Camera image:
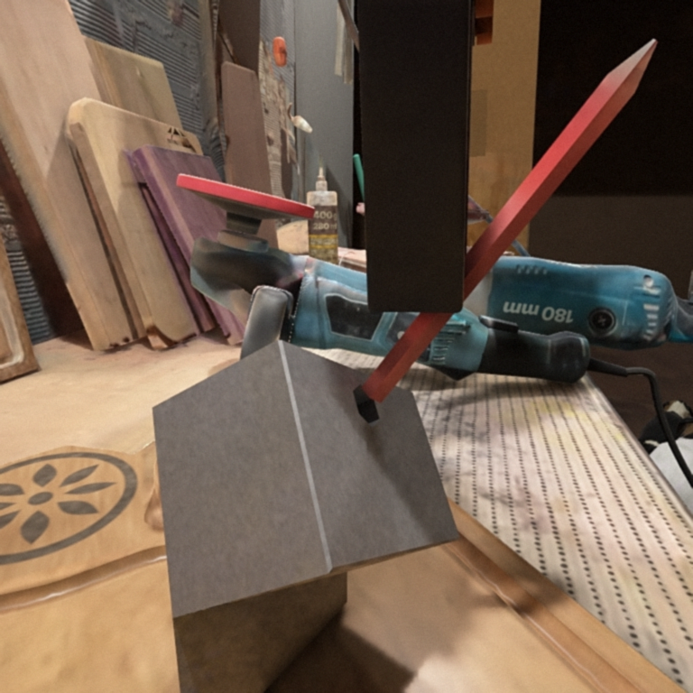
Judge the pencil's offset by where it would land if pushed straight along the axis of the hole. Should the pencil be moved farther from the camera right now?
No
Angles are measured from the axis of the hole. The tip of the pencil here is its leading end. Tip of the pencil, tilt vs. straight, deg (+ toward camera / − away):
-2°
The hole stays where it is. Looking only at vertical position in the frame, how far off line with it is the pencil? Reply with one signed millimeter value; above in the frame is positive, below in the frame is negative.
+2.3 mm
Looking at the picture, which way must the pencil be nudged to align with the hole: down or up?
Down
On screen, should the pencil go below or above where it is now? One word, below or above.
below
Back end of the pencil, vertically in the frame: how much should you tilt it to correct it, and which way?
25°, down
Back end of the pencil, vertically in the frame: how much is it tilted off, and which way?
25°, up
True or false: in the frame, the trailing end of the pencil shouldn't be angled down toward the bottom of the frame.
False
